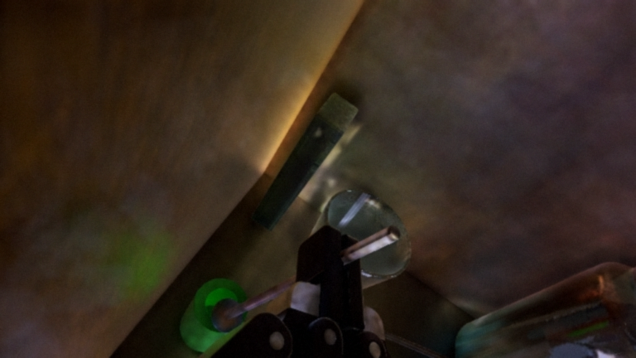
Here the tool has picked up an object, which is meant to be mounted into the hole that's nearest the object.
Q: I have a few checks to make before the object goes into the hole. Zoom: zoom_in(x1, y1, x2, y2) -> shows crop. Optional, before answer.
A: zoom_in(160, 188, 330, 358)
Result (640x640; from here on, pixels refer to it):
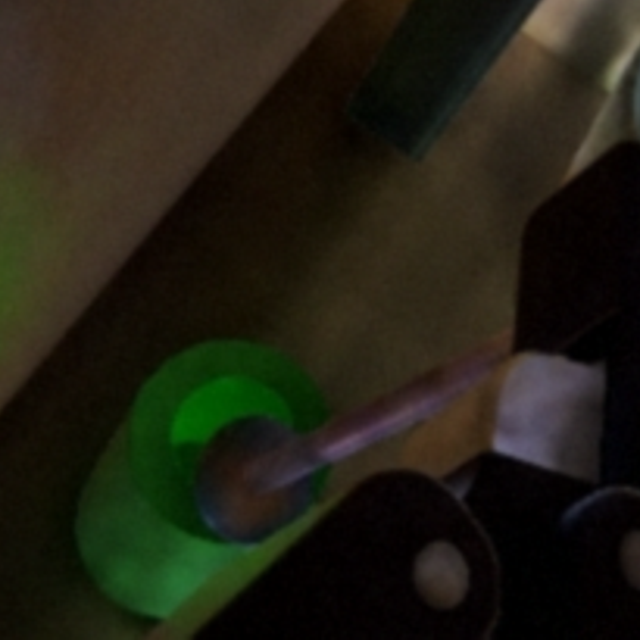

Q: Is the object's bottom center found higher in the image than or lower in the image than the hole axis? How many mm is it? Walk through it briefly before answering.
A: Bottom at (252, 480), hole at (235, 437)
Gap along the axis ≈ 4.4 mm
Pushed straight in, it lands at (244, 489)
Its miss has a component of 49.4 px toward the bottom of the picture
Scale that way ≈ 6.38 px/mm
Offset = 49.4 / 6.38 = 7.7 mm
Answer: lower, 7.7 mm

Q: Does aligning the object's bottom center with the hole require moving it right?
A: no

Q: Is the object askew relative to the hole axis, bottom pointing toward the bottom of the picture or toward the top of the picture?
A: up

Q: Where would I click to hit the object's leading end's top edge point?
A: (265, 418)

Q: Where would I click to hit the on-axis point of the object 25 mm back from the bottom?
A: (323, 444)

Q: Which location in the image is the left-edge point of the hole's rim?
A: (172, 426)

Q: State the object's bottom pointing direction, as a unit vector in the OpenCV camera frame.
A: [-0.58, 0.46, 0.68]

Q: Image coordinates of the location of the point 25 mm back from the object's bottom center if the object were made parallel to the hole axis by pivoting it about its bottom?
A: (302, 420)
